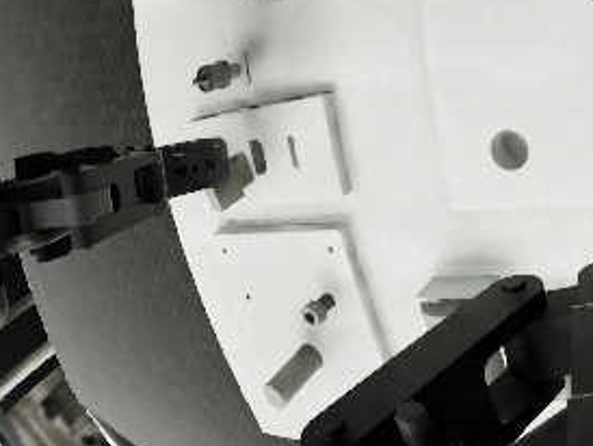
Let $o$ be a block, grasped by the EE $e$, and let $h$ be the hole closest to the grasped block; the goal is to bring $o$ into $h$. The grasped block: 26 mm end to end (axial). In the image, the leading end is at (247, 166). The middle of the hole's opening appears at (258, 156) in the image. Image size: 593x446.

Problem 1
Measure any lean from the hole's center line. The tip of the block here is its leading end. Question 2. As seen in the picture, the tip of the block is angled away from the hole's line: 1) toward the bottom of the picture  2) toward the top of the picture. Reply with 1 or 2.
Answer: 2

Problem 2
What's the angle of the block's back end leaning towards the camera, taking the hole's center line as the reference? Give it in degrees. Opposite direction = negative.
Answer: -15.6

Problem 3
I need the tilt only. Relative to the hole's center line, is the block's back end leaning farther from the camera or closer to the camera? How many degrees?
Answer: 15.6° farther

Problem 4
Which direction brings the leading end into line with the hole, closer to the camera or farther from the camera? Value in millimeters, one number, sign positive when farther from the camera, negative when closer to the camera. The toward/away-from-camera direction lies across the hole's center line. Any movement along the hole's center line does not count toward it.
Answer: -4.7

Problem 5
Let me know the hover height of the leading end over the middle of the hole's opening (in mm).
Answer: 6.2

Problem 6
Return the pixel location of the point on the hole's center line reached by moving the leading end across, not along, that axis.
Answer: (250, 160)

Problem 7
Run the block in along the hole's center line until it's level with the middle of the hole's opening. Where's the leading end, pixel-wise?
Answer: (254, 163)
